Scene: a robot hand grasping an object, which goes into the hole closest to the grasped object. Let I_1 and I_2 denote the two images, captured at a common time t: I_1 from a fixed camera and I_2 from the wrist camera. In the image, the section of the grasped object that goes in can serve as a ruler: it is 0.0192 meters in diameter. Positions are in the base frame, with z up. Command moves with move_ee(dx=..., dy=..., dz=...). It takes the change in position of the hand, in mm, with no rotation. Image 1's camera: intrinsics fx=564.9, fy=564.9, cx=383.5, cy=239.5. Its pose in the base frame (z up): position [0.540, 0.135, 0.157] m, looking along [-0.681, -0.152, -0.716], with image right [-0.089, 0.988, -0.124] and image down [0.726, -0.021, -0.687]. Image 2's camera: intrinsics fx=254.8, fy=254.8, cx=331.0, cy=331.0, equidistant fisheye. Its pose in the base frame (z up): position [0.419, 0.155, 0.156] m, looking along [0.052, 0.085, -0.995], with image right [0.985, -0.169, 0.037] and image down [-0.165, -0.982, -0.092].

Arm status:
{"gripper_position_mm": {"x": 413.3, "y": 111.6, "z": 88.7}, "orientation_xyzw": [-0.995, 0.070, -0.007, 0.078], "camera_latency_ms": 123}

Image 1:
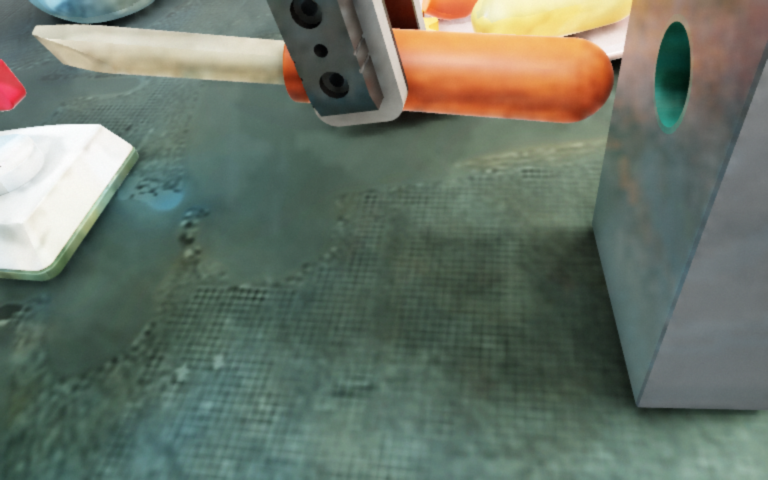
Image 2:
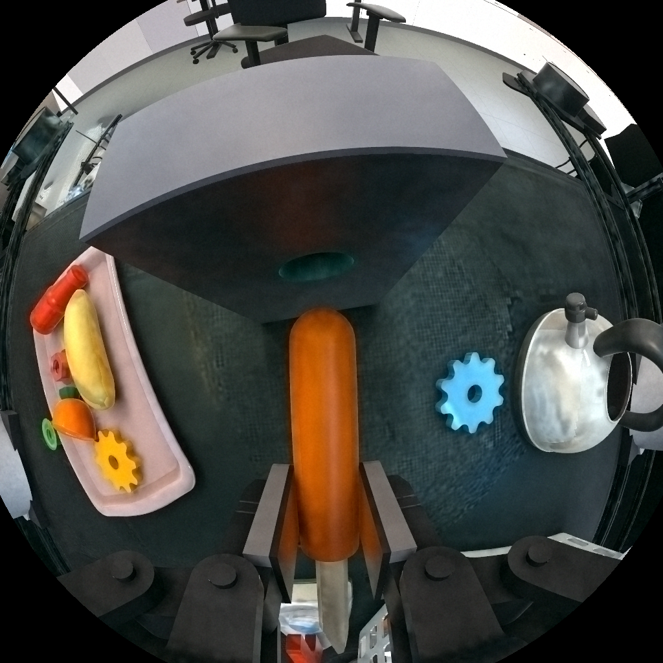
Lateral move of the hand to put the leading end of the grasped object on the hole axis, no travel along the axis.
move_ee(dx=0.4, dy=0.0, dz=1.6)
